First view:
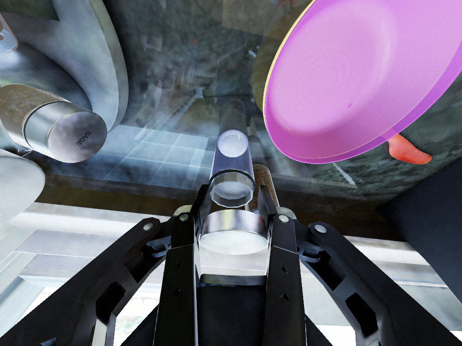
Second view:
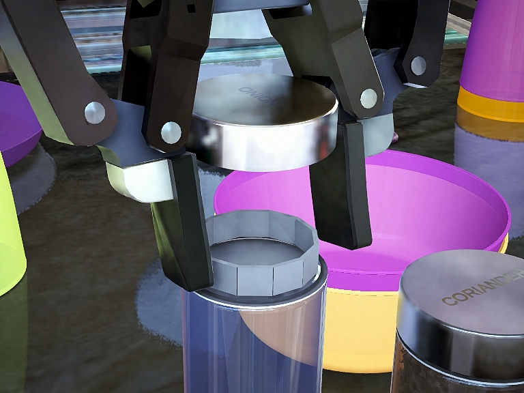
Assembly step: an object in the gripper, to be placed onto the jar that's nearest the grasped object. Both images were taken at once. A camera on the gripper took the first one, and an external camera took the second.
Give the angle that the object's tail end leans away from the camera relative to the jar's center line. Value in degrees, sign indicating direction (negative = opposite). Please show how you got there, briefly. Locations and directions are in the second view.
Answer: If it were straight, the object would be seen about 69° from end-on
It's seen about 67° from end-on
Its tail end leans 69 - 67 = 2° towards the camera, so its leading end points away from the camera
Answer: -2
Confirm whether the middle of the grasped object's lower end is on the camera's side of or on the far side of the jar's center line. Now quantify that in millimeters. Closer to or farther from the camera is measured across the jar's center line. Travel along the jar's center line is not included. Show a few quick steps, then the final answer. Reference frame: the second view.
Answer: The second view: leading end at (258, 139), jar at (254, 236)
The first view: leading end at (233, 225), jar at (231, 195)
Let g be the gap along the axis, d the offset away from the second view's camera, and s the offset to the right in the second view
s ≈ 0.6 mm
In the second view it looks 27.0 mm out along the axis: 0.89 g + 0.46 d = 27.0
In the first view it looks 20.6 mm out along the axis: 0.79 g - 0.55 d + 0.27 s = 20.6
Solving: g = 28.4 mm, d = 3.7 mm
Answer: far side, 3.7 mm
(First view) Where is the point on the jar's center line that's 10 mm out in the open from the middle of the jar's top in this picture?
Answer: (231, 205)
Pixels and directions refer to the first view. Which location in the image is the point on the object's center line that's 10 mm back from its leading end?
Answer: (233, 240)
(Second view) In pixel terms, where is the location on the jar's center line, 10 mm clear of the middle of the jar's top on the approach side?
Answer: (255, 205)
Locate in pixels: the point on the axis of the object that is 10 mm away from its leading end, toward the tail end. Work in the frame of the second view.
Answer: (258, 106)
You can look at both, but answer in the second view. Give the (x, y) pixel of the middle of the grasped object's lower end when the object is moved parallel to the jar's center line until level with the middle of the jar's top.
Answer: (256, 231)
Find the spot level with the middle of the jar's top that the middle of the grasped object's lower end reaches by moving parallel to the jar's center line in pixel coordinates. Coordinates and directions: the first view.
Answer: (234, 193)
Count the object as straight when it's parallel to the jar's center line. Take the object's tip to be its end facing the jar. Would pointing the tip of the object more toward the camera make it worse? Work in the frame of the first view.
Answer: Yes
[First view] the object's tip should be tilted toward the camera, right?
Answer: no
